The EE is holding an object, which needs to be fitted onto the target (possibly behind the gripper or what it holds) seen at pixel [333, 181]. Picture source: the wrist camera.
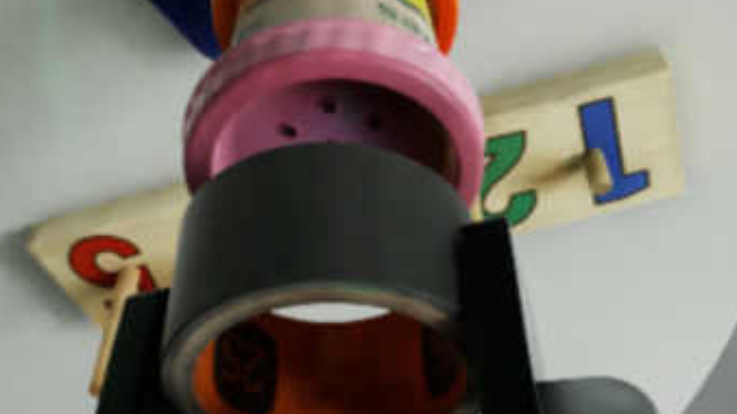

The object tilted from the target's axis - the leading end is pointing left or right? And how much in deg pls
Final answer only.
left, 1 degree
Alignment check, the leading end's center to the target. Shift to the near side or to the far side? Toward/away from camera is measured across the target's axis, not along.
near side
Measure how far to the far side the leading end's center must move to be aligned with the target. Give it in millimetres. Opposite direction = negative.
-3.6
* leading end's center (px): (330, 249)
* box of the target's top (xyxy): [184, 57, 480, 278]
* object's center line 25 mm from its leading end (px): (330, 383)
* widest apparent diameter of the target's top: 297 px
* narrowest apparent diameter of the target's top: 221 px
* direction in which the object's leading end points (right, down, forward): [-0.05, -0.72, 0.69]
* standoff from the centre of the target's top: 12.0 mm
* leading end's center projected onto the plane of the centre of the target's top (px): (331, 197)
